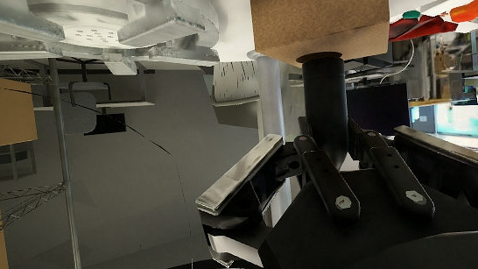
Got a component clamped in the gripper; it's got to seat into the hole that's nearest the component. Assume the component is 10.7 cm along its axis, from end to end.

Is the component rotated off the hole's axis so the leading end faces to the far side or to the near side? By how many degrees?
Far side, 1°

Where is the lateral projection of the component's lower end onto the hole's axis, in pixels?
(318, 61)

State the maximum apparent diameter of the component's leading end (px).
42 px

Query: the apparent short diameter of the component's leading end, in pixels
10 px

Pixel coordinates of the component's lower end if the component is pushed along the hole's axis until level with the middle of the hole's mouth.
(322, 58)

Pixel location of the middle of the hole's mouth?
(318, 58)

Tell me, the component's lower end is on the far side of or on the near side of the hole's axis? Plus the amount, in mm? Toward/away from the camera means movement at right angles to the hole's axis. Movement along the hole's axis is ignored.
Can't tell exactly from this view: probably between 5 mm to the near side and 9 mm to the far side. A closer look or another angle would help.

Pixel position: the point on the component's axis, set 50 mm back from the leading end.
(326, 127)

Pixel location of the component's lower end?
(322, 61)

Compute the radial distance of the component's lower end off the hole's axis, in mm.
5 mm

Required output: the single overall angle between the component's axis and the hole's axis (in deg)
2°
